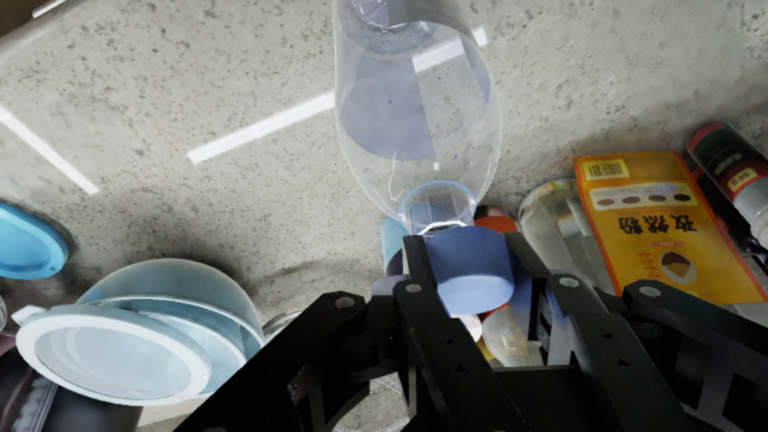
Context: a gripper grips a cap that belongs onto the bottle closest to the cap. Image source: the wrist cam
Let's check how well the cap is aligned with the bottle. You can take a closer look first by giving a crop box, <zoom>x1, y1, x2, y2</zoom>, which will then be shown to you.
<zoom>380, 170, 530, 320</zoom>
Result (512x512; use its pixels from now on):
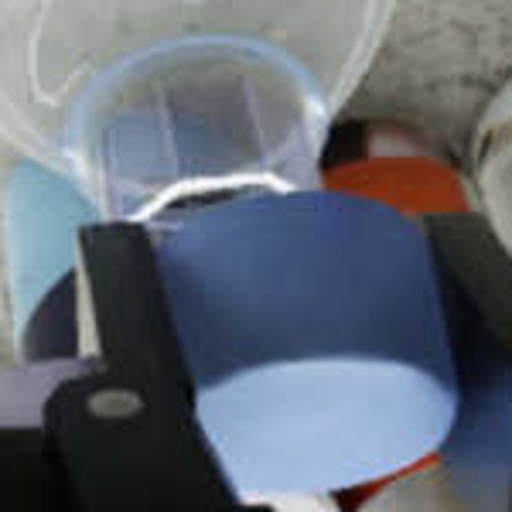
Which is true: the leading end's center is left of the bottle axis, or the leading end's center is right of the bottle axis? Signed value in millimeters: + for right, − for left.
5.9
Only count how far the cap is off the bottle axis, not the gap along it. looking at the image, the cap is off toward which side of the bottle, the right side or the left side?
the right side
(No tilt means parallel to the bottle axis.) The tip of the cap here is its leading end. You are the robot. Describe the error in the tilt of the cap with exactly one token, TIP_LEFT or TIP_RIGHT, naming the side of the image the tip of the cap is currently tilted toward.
TIP_RIGHT
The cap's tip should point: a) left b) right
a
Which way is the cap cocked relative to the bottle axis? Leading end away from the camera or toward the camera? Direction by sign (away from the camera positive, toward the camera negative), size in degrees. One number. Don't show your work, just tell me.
-7
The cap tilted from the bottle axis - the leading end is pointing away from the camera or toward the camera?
toward
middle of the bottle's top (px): (220, 251)
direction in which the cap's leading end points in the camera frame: [-0.03, -0.79, 0.61]
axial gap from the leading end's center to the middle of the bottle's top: 4.7 mm
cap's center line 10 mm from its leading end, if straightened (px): (302, 349)
